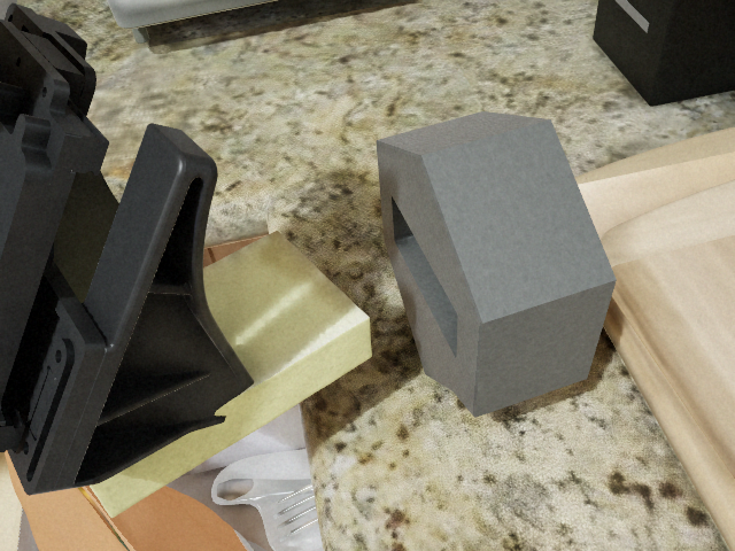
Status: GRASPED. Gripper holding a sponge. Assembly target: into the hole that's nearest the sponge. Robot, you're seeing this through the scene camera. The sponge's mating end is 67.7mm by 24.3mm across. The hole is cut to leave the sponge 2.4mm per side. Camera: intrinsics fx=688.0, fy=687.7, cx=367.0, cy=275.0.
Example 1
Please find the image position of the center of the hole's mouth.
[422, 273]

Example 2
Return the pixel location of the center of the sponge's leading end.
[323, 290]

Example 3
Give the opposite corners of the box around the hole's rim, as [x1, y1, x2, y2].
[391, 195, 458, 359]

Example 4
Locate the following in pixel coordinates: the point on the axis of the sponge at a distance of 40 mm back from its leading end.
[241, 336]

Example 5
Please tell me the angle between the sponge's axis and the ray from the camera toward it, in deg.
70°

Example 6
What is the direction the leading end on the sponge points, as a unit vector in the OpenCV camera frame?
[0.80, -0.45, 0.40]

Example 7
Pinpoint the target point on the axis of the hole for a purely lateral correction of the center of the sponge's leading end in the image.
[329, 302]

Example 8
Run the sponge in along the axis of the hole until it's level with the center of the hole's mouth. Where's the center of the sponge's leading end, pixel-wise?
[415, 262]

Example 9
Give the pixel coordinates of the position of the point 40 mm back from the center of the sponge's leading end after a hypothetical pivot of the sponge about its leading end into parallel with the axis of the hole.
[231, 318]

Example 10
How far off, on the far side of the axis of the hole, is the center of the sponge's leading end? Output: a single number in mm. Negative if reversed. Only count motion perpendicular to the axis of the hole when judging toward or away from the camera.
6.8

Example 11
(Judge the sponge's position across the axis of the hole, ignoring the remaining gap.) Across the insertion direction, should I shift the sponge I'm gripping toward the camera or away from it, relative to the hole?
I should shift it toward the camera.

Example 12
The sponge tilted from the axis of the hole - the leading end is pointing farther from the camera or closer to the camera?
Farther

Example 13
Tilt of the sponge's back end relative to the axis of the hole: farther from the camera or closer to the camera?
Closer

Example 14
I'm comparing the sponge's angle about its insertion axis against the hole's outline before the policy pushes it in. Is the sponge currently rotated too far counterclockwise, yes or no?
Yes.

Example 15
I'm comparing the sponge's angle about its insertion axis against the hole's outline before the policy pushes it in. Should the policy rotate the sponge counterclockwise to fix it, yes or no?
No.

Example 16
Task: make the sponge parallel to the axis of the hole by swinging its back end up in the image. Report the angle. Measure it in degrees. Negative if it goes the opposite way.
12
